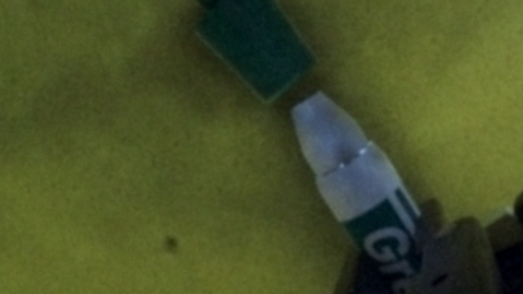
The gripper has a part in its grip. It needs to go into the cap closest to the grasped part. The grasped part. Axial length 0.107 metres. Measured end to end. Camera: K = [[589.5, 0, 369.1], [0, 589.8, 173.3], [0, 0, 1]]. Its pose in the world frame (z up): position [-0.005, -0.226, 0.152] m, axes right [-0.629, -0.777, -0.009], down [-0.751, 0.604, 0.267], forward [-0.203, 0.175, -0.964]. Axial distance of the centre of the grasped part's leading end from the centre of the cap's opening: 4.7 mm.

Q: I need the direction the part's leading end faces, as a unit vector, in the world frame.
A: [0.99, -0.12, -0.06]
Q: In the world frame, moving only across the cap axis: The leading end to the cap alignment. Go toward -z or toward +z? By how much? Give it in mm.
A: Hard to tell from this view: somewhere between 8.0 mm -z and 3.0 mm +z. A closer look or another angle would help.
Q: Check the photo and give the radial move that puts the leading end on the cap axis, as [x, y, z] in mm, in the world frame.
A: [0.0, 0.3, -3.5]
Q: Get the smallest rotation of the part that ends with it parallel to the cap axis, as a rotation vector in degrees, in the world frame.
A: [0, -4, 7]
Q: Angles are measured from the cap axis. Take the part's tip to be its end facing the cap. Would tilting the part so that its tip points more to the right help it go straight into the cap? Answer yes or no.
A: no
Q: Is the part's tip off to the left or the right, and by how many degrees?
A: The right, 7°
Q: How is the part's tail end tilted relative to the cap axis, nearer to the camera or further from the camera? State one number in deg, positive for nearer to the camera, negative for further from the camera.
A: 2
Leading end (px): (305, 100)
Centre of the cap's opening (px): (292, 83)
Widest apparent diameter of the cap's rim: 63 px
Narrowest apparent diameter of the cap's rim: 1 px
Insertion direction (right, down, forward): [-0.63, -0.75, -0.21]
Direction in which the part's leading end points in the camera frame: [-0.53, -0.83, -0.17]
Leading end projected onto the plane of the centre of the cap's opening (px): (291, 84)
